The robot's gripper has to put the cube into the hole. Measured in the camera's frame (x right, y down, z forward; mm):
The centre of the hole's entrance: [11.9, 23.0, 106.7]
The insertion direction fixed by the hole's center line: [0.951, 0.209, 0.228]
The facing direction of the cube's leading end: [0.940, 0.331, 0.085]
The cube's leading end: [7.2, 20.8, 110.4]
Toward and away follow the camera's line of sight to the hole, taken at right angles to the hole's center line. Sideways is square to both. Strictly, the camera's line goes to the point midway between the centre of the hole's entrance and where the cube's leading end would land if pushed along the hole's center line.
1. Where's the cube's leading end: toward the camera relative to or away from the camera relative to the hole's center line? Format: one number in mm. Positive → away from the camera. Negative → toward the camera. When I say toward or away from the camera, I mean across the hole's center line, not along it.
+4
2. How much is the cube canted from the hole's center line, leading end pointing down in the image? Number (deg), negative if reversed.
+8.4
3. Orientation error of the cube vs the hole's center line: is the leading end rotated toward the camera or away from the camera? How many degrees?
Toward, 6.9 deg
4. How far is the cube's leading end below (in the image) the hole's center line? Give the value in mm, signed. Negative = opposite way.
-2
